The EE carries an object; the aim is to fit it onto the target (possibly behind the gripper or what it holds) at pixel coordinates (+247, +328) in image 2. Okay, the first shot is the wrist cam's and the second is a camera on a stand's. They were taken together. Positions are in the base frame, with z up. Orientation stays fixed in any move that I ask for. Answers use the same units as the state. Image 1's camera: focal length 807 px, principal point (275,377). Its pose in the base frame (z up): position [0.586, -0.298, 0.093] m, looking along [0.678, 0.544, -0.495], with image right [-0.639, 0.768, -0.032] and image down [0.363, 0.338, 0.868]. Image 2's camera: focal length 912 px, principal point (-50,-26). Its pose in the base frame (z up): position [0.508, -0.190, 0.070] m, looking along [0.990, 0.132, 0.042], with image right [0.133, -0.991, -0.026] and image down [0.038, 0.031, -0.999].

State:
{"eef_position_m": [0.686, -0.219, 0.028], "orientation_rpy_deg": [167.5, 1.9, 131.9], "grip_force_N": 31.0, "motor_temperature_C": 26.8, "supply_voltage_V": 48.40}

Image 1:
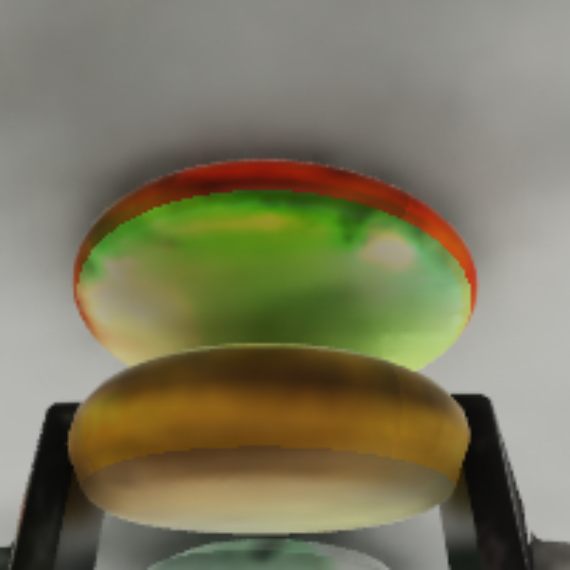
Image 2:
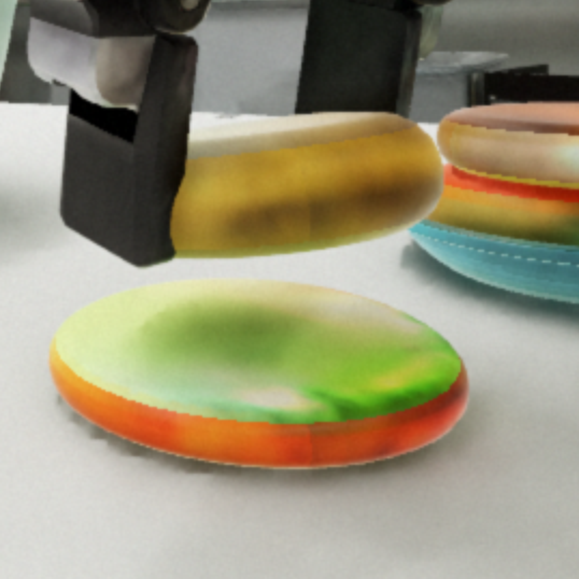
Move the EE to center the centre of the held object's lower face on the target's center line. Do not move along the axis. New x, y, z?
[0.691, -0.217, 0.028]
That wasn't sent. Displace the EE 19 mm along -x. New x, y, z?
[0.667, -0.219, 0.028]
